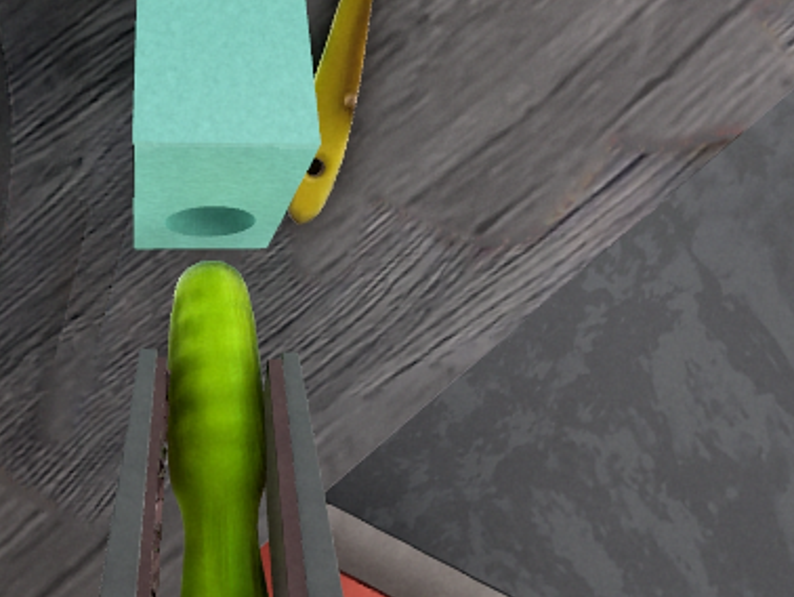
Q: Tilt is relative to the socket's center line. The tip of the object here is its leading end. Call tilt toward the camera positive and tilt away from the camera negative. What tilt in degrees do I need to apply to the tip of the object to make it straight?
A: +15°
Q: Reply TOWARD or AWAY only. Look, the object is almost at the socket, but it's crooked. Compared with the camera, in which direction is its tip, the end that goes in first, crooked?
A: AWAY
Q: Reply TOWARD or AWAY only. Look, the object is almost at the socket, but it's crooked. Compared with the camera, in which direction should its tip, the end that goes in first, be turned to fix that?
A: TOWARD
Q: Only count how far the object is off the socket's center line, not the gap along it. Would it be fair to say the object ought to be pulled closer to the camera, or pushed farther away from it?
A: pulled
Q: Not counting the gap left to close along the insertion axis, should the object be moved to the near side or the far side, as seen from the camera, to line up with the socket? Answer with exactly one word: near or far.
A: near
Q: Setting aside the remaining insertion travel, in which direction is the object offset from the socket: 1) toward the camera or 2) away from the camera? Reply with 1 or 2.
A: 2
